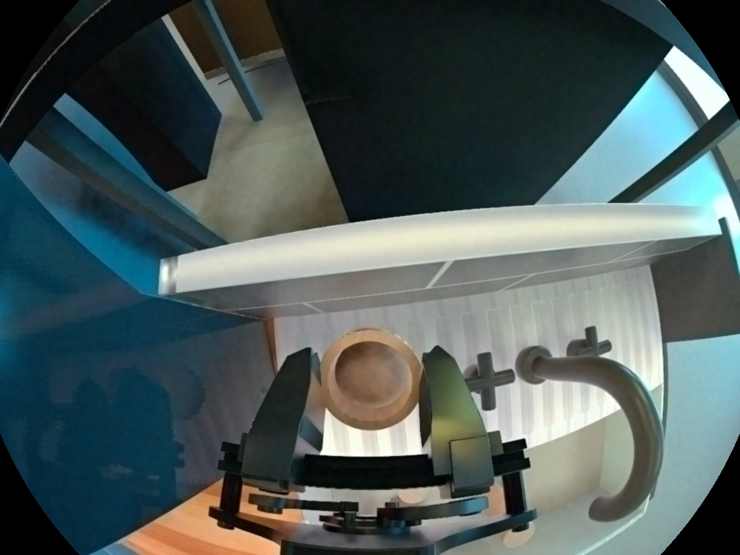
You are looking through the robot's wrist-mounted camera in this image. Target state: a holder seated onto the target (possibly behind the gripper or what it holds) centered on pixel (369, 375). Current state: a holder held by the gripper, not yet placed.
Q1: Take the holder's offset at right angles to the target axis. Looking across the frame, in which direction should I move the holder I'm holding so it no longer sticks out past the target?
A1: To the left.
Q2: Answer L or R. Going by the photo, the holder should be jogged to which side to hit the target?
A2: L
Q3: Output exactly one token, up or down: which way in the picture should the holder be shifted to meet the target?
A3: down
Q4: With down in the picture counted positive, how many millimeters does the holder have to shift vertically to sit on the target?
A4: 1.5 mm
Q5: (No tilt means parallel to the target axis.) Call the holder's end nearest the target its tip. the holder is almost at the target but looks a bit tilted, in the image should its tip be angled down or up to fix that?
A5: its tip should be angled down.
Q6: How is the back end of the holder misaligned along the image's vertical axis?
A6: Tilted down
